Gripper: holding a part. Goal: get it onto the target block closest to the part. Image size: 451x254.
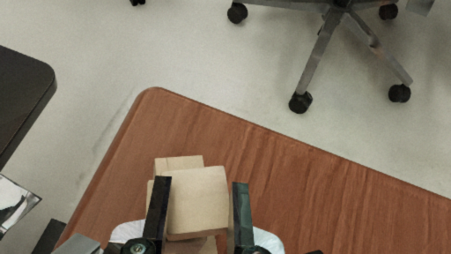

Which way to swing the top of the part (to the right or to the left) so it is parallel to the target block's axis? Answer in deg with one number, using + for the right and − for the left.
4
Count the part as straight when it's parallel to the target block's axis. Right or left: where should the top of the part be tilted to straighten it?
right
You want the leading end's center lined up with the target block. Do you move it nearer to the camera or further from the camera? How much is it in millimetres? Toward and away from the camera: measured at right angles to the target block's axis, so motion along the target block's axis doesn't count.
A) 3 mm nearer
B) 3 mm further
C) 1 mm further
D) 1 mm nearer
A
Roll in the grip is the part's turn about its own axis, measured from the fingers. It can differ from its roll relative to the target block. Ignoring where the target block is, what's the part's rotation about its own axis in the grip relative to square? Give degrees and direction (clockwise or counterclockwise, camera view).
12° counterclockwise
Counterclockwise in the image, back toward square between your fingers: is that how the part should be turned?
No
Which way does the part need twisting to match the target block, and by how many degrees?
Clockwise, 7°
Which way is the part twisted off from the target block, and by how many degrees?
Counterclockwise, 7°
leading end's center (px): (195, 207)
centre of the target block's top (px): (177, 209)
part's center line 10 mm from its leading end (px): (195, 200)
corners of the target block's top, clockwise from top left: (147, 179), (206, 180), (207, 241), (144, 242)
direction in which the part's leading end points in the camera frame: [-0.11, 0.46, 0.88]
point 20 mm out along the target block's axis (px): (181, 196)
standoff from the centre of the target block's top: 5 mm
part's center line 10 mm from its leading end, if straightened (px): (198, 200)
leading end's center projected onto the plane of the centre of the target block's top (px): (193, 209)
